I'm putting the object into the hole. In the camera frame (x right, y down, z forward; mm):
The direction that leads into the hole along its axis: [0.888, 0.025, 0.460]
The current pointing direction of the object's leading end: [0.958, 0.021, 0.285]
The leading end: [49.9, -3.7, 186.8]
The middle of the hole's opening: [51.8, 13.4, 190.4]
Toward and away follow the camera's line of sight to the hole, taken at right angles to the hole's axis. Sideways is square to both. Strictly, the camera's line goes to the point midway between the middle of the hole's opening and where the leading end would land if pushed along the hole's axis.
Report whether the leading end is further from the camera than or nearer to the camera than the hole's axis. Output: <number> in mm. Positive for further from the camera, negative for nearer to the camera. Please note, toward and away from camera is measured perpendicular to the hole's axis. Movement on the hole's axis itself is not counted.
-2.4
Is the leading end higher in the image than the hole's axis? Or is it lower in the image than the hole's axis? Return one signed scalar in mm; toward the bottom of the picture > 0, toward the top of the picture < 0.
-17.0
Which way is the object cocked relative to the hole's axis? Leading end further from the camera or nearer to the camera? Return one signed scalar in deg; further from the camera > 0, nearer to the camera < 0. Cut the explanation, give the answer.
-10.9
